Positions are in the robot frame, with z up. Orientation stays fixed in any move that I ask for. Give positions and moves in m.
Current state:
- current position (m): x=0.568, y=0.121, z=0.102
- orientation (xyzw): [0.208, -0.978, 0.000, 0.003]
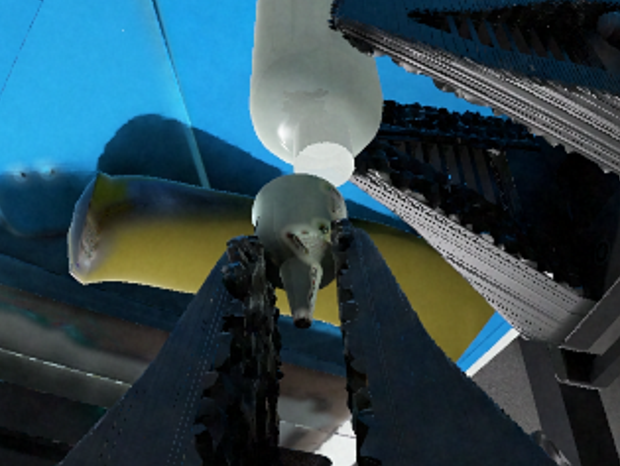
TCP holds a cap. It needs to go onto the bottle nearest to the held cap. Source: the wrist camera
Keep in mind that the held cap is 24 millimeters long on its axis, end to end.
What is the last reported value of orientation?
[0.208, -0.978, 0.000, 0.003]
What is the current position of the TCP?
x=0.568, y=0.121, z=0.102
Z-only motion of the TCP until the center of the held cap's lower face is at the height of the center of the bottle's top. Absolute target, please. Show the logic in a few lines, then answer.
Now at x=0.568, y=0.121, z=0.102
Move by x=0.000, y=0.000, z=-0.015
x: 0.568 + 0.000 = 0.568
y: 0.121 + 0.000 = 0.121
z: 0.102 - 0.015 = 0.087
Answer: x=0.568, y=0.121, z=0.087
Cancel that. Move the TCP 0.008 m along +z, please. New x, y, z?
x=0.568, y=0.121, z=0.110
